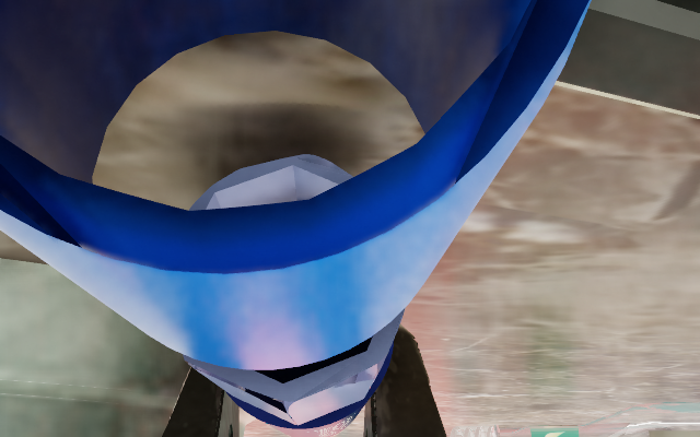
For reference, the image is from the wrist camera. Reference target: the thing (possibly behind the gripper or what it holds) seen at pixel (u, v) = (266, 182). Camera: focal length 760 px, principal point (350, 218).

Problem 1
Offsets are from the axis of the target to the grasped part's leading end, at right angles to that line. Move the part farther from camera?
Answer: Yes
